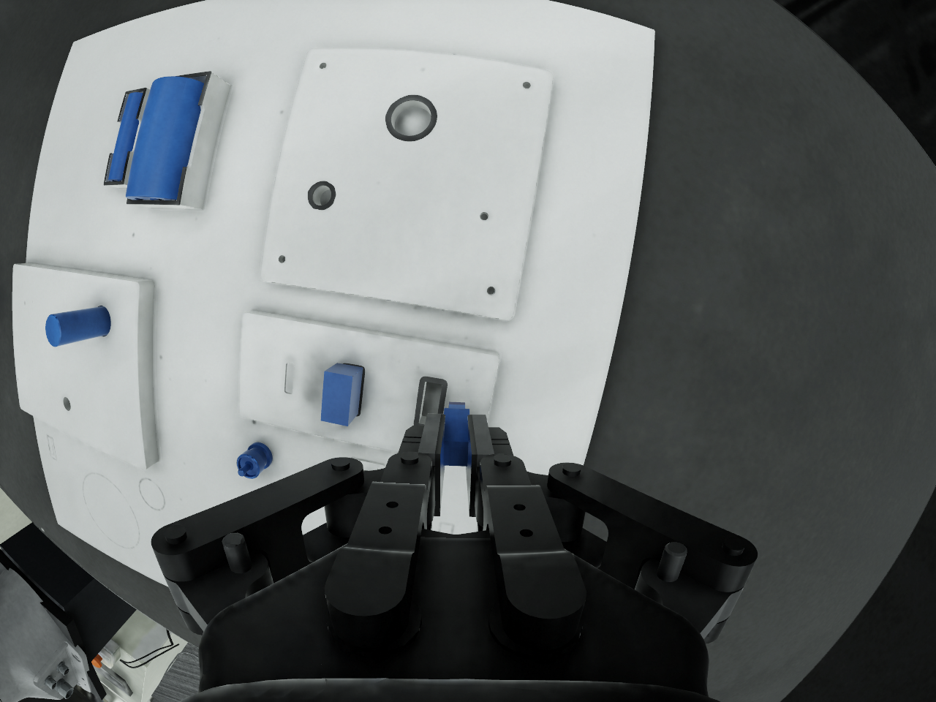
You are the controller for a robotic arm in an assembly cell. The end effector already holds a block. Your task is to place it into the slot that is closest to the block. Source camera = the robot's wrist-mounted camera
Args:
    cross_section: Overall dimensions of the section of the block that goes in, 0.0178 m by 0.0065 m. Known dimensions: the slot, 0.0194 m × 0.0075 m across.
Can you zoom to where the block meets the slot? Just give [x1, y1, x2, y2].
[400, 330, 530, 460]
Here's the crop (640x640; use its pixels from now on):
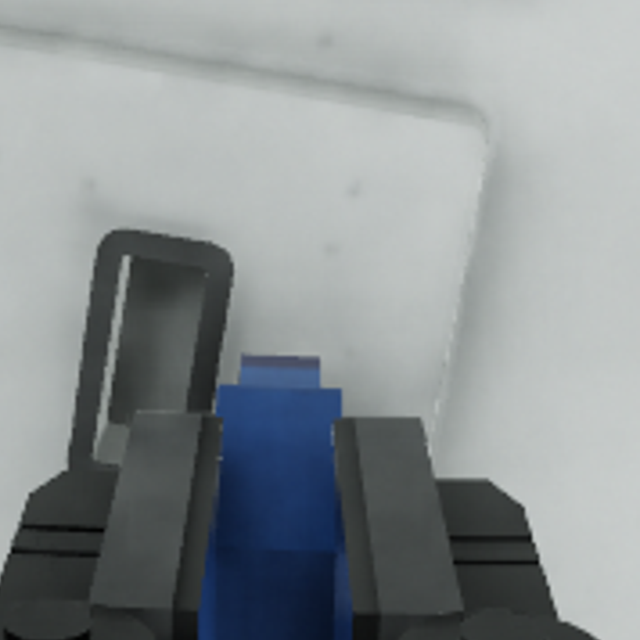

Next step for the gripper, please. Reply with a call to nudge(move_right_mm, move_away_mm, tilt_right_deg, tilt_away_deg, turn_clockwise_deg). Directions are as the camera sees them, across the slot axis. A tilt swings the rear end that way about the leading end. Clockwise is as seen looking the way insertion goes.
nudge(-12.0, -1.9, -3, -4, 7)
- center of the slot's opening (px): (148, 367)
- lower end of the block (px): (276, 455)
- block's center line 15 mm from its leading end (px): (274, 538)
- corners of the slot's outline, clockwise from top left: (122, 252), (209, 268), (174, 478), (90, 463)
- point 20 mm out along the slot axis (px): (123, 446)
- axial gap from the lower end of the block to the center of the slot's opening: 10 mm
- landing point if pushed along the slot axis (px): (280, 417)
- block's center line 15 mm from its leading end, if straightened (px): (268, 524)
